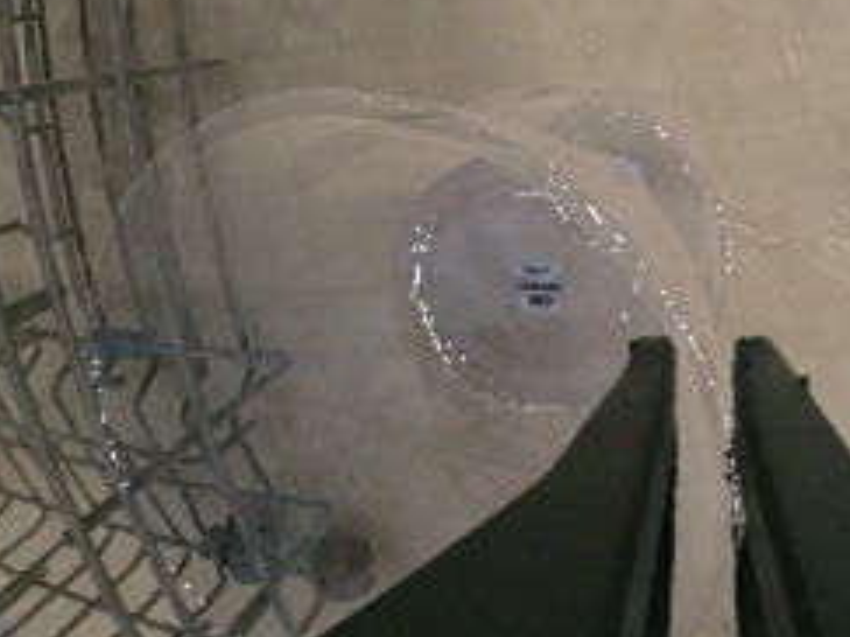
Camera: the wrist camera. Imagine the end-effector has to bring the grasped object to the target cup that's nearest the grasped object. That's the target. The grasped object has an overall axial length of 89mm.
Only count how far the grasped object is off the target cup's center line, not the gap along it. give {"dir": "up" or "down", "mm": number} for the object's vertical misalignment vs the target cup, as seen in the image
{"dir": "up", "mm": 2.2}
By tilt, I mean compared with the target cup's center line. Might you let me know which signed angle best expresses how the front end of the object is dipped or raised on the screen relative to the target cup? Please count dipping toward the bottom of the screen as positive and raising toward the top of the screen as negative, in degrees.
+7°
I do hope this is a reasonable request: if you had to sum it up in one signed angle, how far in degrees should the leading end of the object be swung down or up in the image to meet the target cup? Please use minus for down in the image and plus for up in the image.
+7°
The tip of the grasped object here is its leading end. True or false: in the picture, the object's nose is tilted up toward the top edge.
False
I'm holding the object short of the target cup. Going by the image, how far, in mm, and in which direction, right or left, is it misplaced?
2.6 mm, right
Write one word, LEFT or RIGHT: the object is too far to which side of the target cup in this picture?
RIGHT
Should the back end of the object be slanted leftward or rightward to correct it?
It should be slanted leftward.
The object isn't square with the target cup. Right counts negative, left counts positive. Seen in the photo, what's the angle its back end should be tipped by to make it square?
3°
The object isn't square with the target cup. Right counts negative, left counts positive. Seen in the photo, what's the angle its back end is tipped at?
-3°
